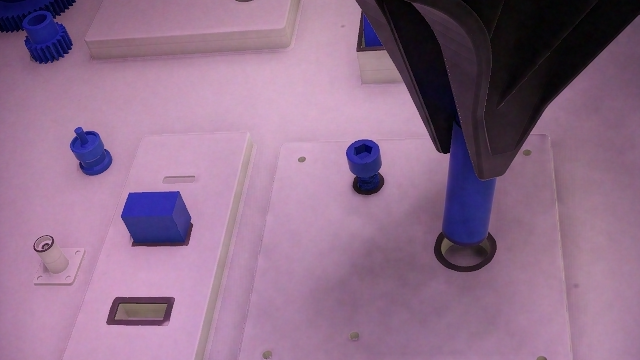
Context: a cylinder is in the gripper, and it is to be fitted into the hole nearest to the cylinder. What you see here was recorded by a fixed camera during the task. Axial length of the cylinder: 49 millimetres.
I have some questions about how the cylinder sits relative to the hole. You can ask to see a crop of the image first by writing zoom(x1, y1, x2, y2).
zoom(370, 130, 550, 310)
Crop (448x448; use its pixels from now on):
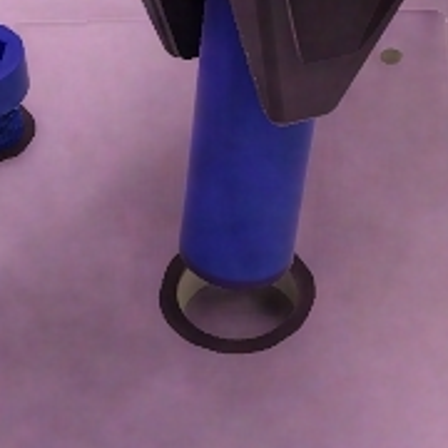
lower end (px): (235, 251)
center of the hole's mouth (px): (237, 290)
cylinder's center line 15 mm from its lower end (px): (246, 173)
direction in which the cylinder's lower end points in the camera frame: [0.02, 0.75, 0.66]
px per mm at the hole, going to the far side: 5.6
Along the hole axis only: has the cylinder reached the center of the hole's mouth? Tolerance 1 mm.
no
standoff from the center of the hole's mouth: 9.5 mm
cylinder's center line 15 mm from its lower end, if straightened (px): (231, 183)
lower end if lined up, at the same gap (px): (234, 250)
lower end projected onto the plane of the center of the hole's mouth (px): (237, 291)
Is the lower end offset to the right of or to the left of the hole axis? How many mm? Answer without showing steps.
right, 0.1 mm
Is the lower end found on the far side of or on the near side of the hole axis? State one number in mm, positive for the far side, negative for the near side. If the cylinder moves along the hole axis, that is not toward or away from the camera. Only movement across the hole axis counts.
-0.2
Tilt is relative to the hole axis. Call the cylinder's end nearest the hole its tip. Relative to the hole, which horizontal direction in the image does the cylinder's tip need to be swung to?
Right
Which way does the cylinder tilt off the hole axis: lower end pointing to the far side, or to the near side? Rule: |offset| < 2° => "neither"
near side
